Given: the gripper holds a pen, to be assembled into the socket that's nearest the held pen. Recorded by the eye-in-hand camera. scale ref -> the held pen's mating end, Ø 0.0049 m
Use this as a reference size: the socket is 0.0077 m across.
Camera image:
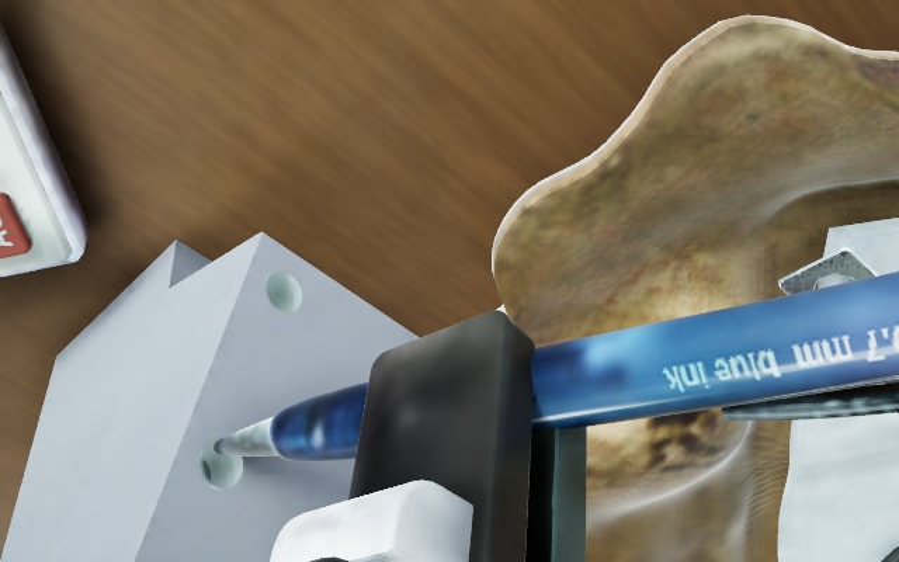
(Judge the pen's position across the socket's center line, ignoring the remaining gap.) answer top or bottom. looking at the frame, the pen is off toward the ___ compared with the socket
top
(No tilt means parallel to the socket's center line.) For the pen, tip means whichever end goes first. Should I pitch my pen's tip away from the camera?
Yes.
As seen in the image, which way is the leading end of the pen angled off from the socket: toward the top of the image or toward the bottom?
top
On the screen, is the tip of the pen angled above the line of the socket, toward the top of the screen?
Yes
